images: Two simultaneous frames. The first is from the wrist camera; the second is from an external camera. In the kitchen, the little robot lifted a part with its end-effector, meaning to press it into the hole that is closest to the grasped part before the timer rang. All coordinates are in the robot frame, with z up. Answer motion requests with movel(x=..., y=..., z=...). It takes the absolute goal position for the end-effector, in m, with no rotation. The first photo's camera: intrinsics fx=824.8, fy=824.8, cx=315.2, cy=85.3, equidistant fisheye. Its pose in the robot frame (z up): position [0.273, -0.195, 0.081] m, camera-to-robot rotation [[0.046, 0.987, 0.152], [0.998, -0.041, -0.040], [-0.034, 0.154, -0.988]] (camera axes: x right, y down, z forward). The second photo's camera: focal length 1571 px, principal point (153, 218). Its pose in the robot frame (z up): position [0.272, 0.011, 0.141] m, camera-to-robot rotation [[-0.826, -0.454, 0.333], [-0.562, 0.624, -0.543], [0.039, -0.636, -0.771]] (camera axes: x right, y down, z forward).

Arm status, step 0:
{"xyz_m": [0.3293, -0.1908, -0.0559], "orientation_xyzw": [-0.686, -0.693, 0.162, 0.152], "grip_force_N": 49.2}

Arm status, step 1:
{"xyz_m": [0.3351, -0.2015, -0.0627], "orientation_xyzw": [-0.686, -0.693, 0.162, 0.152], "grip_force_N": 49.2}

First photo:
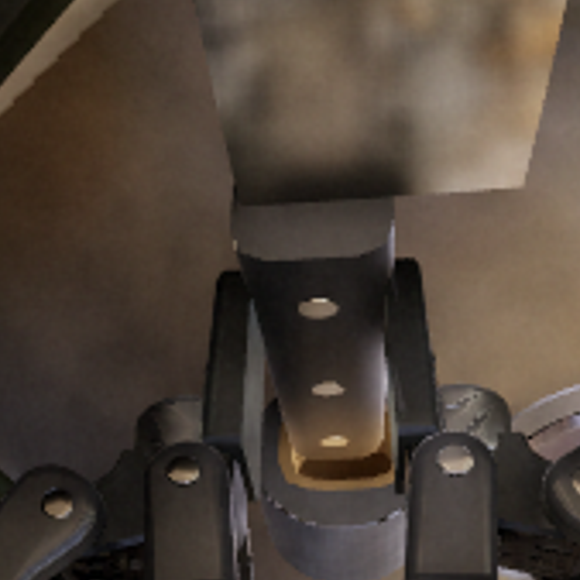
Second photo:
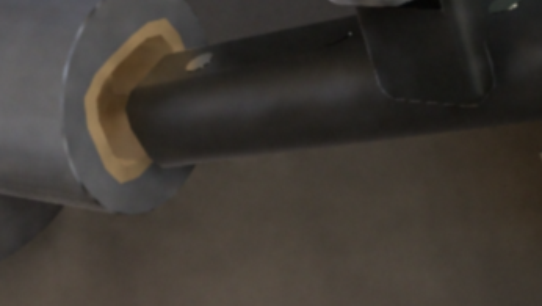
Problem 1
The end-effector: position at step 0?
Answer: [0.3293, -0.1908, -0.0559]
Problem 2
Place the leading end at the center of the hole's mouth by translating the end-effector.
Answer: movel(x=0.3409, y=-0.1995, z=-0.0614)
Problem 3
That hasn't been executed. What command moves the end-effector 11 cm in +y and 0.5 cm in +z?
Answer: movel(x=0.3351, y=-0.0915, z=-0.0577)
